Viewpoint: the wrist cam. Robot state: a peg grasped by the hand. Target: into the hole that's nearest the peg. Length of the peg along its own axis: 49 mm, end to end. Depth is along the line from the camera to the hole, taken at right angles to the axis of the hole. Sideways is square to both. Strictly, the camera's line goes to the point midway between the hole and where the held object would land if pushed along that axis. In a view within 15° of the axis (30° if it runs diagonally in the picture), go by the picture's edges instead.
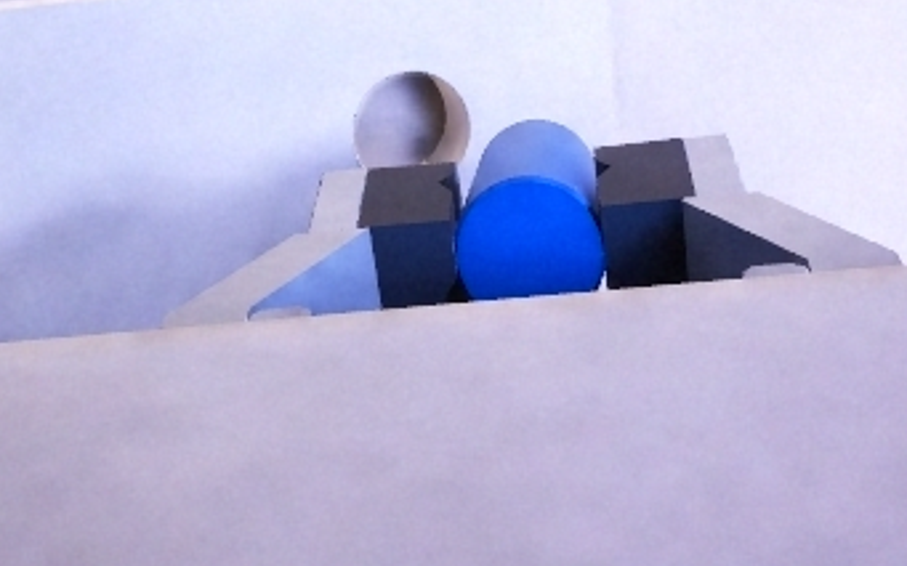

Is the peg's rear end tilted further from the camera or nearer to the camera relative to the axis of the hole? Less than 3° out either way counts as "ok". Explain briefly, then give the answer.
Leading end at (536, 178)
30 mm back along its center line: (532, 219)
If it were straight, that would be at (617, 225)
The difference has a component of 70.2 px nearer to the camera
At about 8.25 px/mm, that's 70.2 / 8.25 = 8.5 mm
Its rear end leans asin(8.5 / 30) = 16° that way, so its leading end points further from the camera
=> nearer

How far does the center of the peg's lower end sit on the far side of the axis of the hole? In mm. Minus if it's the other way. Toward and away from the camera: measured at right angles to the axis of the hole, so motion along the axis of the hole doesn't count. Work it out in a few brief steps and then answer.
Leading end at (536, 178), hole at (411, 131)
Gap along the axis ≈ 24.6 mm
Pushed straight in, it lands at (485, 148)
Its miss has a component of 71.3 px further from the camera
Scale that way ≈ 6.62 px/mm
Offset = 71.3 / 6.62 = 10.8 mm
=> 10.8
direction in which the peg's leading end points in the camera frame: [0.07, -0.10, 0.99]
